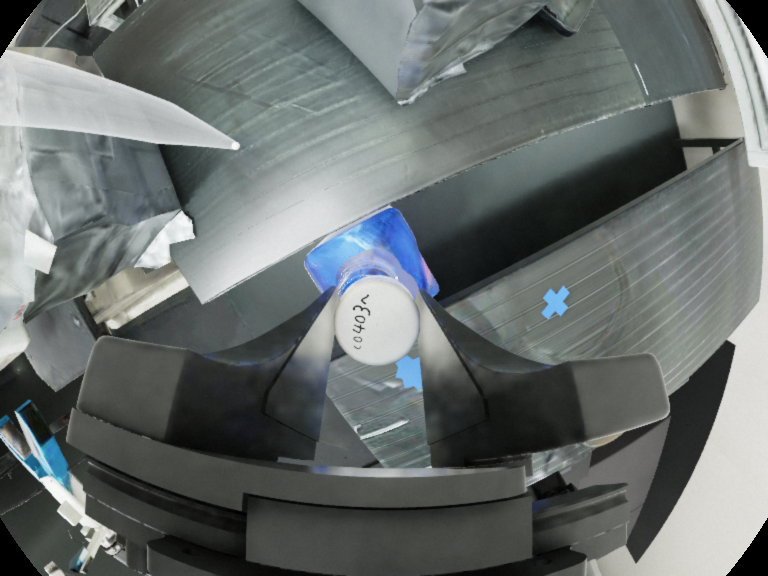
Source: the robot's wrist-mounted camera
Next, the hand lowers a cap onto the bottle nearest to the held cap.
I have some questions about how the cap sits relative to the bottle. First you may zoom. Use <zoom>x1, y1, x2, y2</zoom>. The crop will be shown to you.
<zoom>300, 230, 450, 380</zoom>
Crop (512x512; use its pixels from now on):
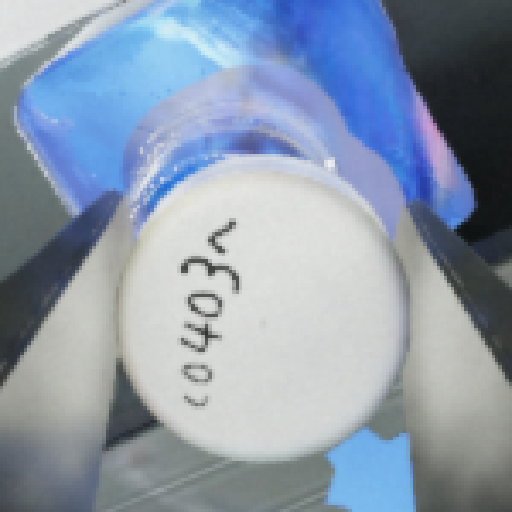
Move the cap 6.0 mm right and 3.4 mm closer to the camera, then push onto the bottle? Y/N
No. That move goes the wrong way. Tilt the cap's tail end 13° farther from the camera, pivoting on its leading end. Shift the cap 6.0 mm left and 3.4 mm closer to the camera. Then push it straight on.
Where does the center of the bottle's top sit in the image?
(225, 253)
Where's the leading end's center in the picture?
(263, 288)
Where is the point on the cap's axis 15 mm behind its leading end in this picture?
(263, 307)
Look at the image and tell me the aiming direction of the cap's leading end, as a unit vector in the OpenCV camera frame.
[-0.02, -0.09, 1.00]
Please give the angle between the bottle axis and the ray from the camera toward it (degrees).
21
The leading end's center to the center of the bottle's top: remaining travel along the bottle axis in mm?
5.6 mm
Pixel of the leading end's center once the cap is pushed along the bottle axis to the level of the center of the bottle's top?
(263, 274)
